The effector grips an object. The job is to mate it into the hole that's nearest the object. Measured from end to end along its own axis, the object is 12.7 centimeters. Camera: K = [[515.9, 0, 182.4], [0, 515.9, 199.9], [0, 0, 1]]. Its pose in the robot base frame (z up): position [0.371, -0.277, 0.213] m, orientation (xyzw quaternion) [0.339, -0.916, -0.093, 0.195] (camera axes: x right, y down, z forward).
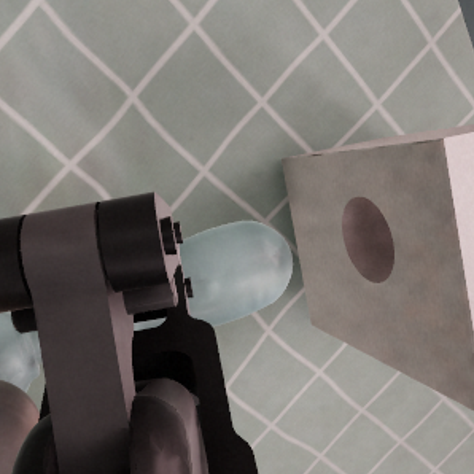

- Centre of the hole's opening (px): [366, 239]
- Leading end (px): [286, 251]
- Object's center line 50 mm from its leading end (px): [154, 298]
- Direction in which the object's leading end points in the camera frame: [0.92, -0.28, 0.29]
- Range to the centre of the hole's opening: 20.0 cm
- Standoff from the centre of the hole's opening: 31.1 mm
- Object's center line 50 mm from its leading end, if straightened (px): [149, 285]
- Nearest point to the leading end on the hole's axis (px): [289, 259]
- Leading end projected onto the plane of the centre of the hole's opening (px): [363, 231]

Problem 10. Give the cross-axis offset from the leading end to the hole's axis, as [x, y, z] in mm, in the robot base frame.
[-1.9, 1.6, 1.9]

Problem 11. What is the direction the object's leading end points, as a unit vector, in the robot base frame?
[-0.60, -0.80, -0.08]

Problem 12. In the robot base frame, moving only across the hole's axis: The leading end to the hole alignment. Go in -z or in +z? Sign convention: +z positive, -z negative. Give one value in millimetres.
+1.9

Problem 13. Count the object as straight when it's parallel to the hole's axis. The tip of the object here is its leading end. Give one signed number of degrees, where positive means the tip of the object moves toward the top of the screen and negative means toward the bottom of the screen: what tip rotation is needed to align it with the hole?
-5

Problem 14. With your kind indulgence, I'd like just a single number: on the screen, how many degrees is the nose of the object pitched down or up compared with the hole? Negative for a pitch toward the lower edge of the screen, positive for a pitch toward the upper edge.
+5°

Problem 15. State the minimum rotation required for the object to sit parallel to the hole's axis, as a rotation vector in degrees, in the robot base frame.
[-4, 3, -3]

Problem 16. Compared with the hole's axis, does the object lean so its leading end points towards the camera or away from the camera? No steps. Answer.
Away

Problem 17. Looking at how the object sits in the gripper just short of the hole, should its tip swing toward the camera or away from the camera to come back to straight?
Its tip should swing 3° toward the camera.

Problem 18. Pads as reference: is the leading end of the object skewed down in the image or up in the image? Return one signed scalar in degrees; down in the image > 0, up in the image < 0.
0
